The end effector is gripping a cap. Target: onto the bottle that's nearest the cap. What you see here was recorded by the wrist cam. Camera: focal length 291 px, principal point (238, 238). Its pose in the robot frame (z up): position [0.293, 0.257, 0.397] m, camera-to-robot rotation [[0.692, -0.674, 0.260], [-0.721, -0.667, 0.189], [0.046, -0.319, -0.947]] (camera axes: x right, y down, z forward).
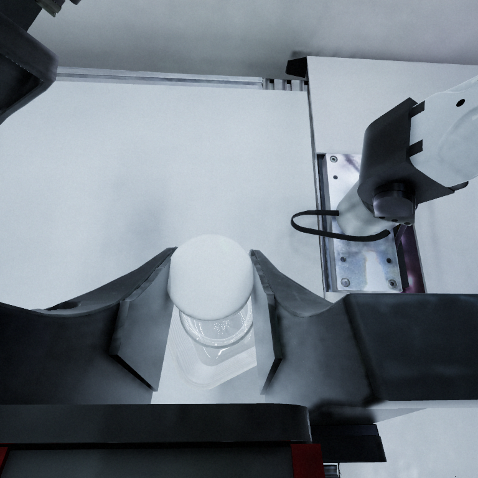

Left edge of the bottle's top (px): (181, 304)
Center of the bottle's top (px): (217, 304)
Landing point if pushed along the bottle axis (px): (212, 282)
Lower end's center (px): (211, 280)

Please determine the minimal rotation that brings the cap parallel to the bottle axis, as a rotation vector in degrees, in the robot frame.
[1, -1, 0]
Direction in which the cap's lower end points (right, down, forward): [-0.04, 0.34, 0.94]

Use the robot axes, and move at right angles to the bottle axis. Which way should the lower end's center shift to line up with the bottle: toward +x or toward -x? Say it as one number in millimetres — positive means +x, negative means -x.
-5.6

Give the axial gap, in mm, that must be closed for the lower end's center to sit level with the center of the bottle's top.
Unclear from nearly end-on: about 2 to 17 mm. A side view would settle it.

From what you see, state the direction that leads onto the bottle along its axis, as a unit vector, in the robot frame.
[0.00, 0.00, -1.00]

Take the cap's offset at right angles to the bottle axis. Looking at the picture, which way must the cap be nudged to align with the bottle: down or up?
Down

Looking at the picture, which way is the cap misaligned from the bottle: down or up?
Up
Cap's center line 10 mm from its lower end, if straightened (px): (210, 276)
